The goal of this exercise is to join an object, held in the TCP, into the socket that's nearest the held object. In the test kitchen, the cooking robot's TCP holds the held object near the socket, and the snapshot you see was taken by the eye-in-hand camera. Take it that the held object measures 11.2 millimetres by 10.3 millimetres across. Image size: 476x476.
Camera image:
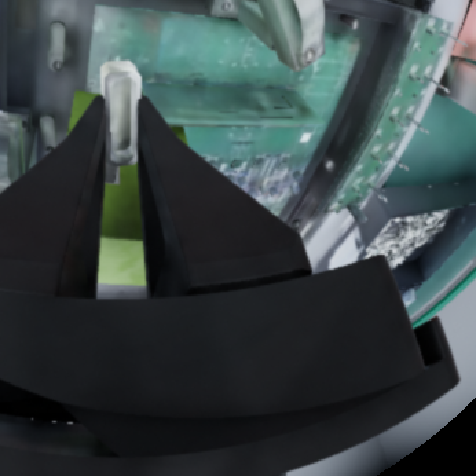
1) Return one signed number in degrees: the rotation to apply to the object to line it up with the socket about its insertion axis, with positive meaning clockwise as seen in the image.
9

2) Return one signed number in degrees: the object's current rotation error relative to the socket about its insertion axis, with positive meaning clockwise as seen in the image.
-9

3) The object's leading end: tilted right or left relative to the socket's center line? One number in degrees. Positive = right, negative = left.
8

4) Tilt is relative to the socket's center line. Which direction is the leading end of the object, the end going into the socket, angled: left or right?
right

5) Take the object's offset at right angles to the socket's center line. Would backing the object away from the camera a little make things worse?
No

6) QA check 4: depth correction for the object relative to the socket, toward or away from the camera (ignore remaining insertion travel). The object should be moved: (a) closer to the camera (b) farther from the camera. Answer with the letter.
b

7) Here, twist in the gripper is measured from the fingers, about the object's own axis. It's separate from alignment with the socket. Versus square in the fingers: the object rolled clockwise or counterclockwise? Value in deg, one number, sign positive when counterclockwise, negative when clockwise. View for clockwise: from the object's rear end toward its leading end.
9

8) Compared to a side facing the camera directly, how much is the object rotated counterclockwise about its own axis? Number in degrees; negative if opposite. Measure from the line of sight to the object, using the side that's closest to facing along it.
10

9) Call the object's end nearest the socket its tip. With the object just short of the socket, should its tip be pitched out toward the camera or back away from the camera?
Back away from the camera

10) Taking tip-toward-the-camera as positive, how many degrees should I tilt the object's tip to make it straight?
-4 degrees
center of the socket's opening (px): x=102, y=171
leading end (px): x=120, y=157
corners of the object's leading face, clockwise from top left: x=103, y=150, x=131, y=147, x=137, y=164, x=107, y=167
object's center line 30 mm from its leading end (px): x=120, y=82
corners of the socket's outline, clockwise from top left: x=88, y=160, x=118, y=163, x=118, y=183, x=86, y=180
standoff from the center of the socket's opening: 17.3 mm
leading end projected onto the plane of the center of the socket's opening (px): x=114, y=189
